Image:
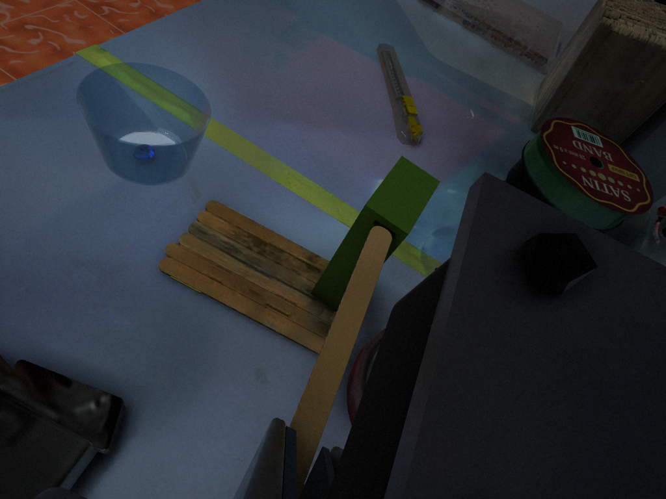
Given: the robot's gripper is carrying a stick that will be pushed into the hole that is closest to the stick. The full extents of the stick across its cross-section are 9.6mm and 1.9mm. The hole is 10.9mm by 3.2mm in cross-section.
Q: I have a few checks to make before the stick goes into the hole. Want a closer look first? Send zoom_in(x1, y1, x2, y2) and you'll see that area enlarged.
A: zoom_in(280, 170, 410, 300)
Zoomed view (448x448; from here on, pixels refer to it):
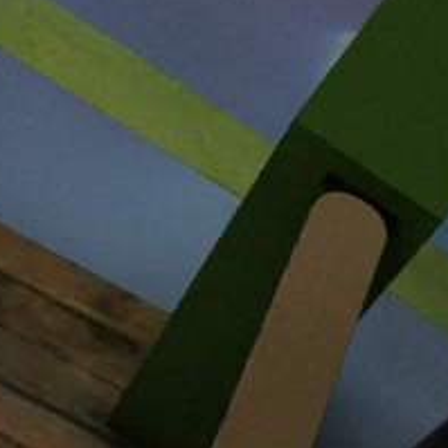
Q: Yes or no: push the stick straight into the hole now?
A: No. Tilt the stick's back end 9° left, pivoting on its leading end. Move the stick 4.1 mm farther from the camera. Then slide it straight in.
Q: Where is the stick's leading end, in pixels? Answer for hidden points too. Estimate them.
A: (356, 202)
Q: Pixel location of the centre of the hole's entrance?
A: (360, 202)
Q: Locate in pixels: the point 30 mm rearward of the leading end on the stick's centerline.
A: (280, 399)
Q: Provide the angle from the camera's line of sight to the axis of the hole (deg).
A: 47°
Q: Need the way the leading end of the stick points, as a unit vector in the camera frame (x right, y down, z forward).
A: [0.34, -0.73, 0.59]
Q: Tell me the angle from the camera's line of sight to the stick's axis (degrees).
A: 49°
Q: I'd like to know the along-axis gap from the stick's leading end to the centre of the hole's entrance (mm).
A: 4.2 mm
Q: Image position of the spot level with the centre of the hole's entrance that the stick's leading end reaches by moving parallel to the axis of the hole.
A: (371, 181)
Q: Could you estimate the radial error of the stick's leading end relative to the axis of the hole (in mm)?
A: 4.1 mm
